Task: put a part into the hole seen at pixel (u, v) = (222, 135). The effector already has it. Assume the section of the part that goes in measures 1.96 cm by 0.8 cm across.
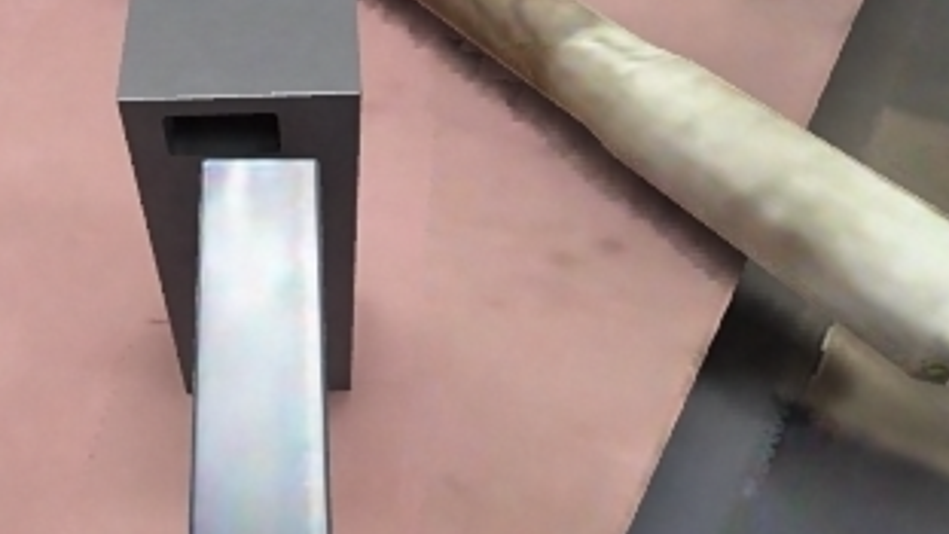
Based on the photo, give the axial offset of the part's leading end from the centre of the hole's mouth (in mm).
13.8
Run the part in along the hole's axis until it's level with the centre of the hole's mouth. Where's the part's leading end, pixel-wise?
(262, 116)
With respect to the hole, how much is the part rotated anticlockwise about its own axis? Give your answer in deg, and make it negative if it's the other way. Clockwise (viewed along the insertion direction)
-2
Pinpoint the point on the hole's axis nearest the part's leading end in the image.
(219, 190)
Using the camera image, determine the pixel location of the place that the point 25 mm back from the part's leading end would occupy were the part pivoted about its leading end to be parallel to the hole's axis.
(259, 286)
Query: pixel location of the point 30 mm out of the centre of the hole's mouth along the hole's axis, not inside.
(215, 261)
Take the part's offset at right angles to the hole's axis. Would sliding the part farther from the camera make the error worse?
No
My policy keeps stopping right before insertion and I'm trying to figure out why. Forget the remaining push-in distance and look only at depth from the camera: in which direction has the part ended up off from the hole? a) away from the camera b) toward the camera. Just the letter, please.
b
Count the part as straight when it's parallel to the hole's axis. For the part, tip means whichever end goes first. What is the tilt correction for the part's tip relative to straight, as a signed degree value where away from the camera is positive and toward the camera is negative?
+6°
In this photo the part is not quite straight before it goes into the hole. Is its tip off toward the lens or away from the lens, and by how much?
Toward the lens, 6°
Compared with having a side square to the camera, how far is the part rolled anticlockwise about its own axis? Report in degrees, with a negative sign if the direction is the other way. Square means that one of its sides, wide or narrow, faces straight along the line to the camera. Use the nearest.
2
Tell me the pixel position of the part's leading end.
(261, 172)
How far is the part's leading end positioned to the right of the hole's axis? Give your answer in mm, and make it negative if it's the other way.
7.0
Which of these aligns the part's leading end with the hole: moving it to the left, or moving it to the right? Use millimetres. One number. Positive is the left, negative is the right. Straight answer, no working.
7.0
